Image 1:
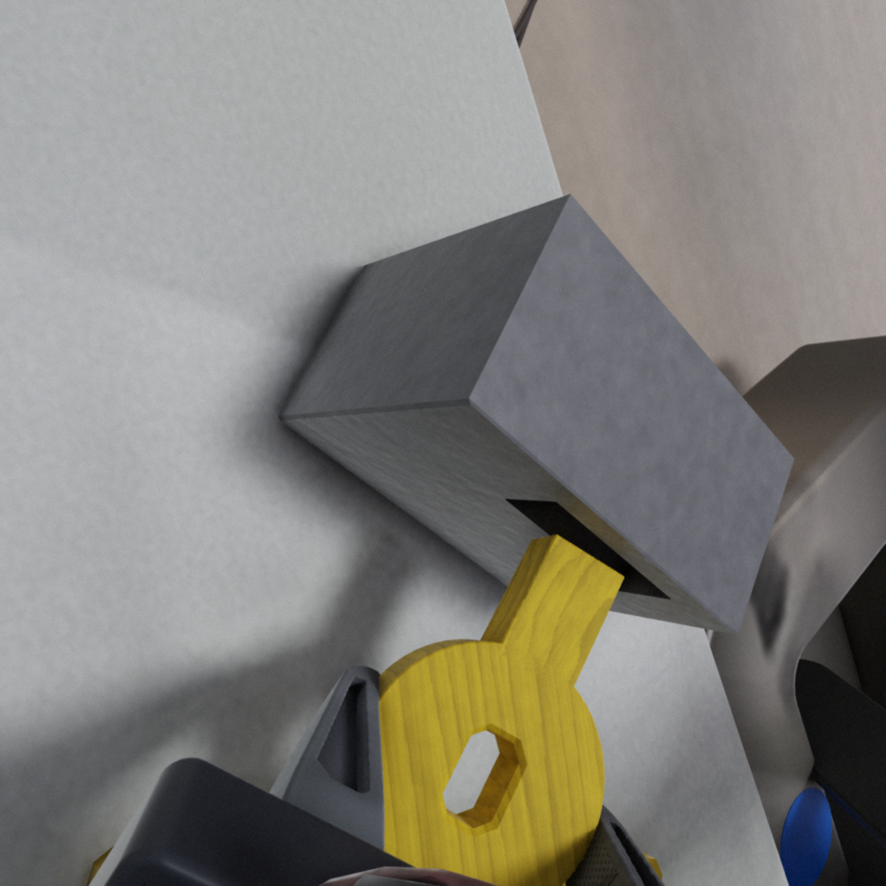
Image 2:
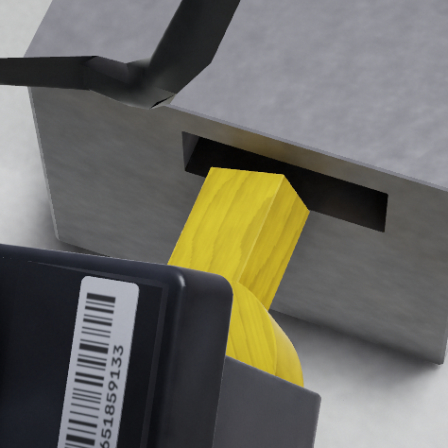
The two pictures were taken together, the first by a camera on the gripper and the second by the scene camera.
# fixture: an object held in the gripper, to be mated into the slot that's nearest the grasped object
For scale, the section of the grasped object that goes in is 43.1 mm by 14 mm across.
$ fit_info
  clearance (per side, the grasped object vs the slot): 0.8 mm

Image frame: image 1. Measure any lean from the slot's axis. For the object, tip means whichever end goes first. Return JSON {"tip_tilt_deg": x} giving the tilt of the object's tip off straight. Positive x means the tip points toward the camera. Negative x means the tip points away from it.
{"tip_tilt_deg": 2}
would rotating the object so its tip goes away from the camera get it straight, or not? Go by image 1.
yes
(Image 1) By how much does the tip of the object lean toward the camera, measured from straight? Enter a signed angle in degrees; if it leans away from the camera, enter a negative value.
2°
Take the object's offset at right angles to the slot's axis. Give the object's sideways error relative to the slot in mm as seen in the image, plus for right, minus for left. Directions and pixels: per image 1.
-2 mm
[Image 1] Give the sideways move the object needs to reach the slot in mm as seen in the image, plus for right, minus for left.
+2 mm
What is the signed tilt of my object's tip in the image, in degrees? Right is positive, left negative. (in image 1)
4°
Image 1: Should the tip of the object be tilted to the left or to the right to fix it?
The tip should be tilted to the left.
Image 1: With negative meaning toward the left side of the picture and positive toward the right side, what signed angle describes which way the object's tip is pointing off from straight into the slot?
+4°
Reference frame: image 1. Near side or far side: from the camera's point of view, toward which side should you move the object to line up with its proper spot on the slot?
Far side
